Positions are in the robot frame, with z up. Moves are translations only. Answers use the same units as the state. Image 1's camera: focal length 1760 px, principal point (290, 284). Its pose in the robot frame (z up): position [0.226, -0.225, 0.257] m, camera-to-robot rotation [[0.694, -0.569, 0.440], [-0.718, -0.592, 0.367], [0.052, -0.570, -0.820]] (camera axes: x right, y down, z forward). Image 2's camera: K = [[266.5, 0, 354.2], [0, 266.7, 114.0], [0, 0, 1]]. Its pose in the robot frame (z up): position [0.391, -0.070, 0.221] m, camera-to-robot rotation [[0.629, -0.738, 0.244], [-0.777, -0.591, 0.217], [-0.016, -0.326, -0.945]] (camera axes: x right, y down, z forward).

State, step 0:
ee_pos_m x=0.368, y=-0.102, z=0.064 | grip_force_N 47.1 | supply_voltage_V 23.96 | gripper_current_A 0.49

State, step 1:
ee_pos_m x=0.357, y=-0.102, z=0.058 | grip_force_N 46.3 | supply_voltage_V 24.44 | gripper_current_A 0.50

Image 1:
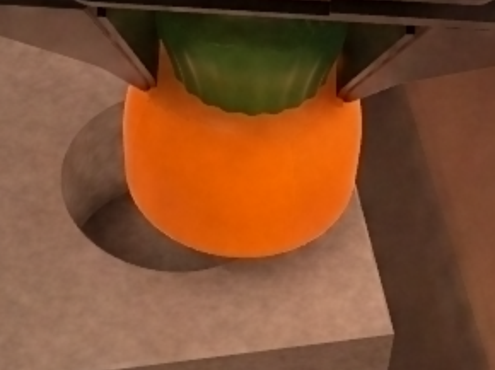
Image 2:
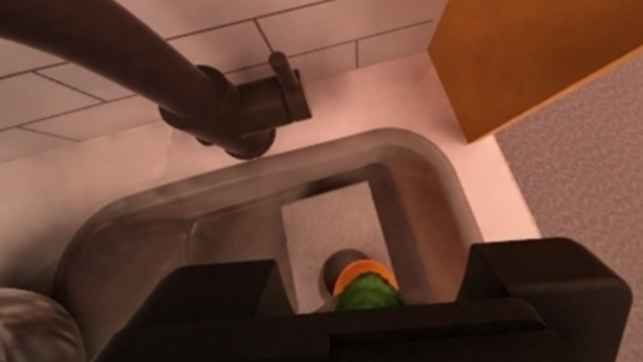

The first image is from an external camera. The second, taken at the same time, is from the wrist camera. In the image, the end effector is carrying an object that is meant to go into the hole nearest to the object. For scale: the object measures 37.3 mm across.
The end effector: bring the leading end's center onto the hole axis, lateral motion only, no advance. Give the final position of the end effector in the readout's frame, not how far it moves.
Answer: x=0.353, y=-0.091, z=0.058

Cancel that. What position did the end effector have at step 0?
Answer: x=0.368, y=-0.102, z=0.064
